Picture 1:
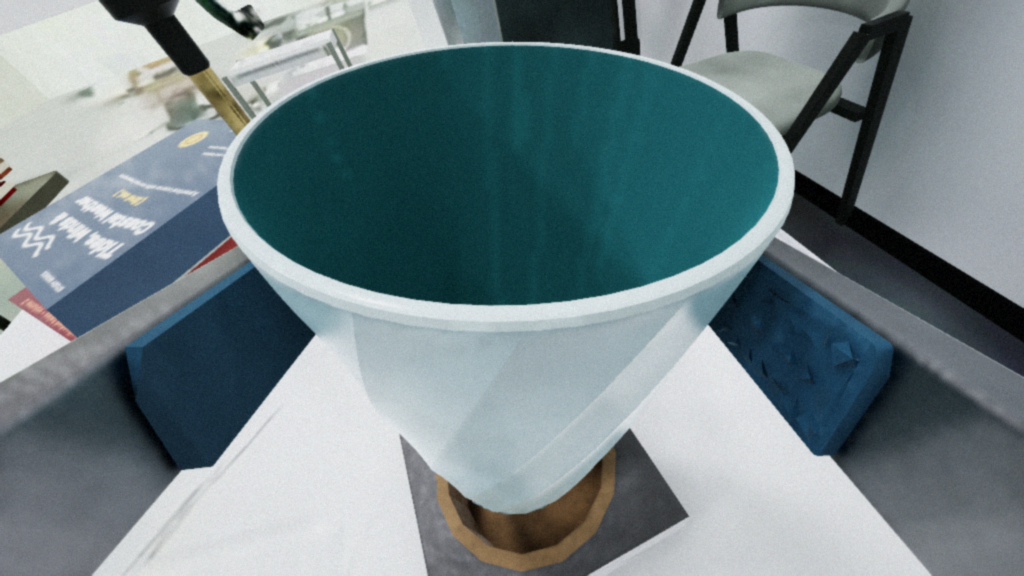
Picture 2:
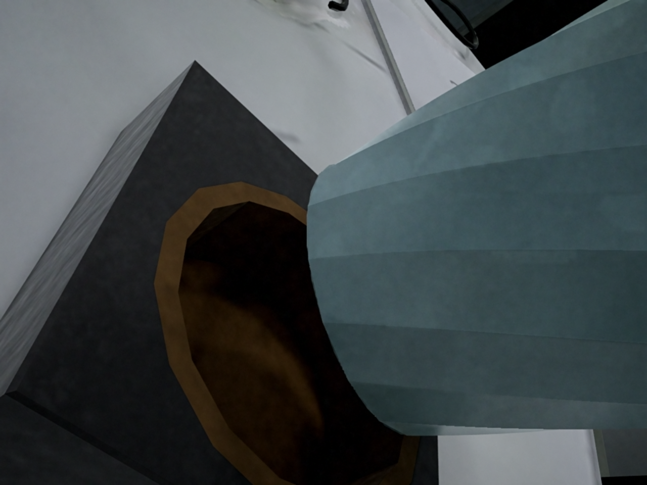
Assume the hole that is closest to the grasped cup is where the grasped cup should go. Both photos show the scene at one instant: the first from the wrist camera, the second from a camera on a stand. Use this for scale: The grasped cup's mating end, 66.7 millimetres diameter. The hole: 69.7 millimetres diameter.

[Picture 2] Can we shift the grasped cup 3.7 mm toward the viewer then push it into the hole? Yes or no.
No. Tilt the grasped cup's back end 12° toward the top of the picture and 4° toward the viewer, pivoting on its leading end. Then make that move, and slide it straight in.
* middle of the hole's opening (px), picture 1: [521, 457]
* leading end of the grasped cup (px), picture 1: [513, 432]
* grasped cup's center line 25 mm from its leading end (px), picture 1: [512, 404]
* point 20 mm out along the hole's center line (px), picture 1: [511, 441]
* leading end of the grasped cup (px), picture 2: [383, 293]
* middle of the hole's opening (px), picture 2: [307, 337]
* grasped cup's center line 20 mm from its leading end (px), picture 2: [472, 266]
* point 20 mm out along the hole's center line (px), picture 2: [376, 297]
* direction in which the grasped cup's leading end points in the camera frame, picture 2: [-0.84, 0.30, 0.45]
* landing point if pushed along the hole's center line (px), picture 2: [315, 332]
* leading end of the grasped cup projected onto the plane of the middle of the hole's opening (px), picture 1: [523, 449]
